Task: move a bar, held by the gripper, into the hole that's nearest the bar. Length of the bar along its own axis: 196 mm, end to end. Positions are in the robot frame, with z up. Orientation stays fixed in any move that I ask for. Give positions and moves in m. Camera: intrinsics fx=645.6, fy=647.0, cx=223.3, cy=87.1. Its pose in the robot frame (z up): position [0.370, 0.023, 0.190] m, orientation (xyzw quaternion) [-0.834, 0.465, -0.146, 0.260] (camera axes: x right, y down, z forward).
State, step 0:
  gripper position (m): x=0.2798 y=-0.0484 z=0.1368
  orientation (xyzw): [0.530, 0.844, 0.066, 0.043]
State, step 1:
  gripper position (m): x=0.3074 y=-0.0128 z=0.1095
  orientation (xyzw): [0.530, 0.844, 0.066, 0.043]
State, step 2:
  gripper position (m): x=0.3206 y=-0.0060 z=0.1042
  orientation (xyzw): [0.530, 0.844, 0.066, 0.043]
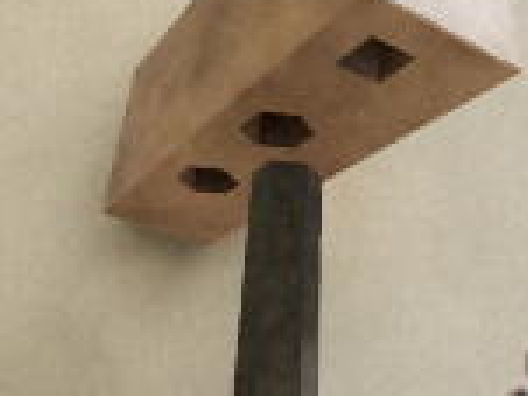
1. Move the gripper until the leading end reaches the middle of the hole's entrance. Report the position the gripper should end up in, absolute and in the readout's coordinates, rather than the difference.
x=0.3312 y=0.0008 z=0.0959
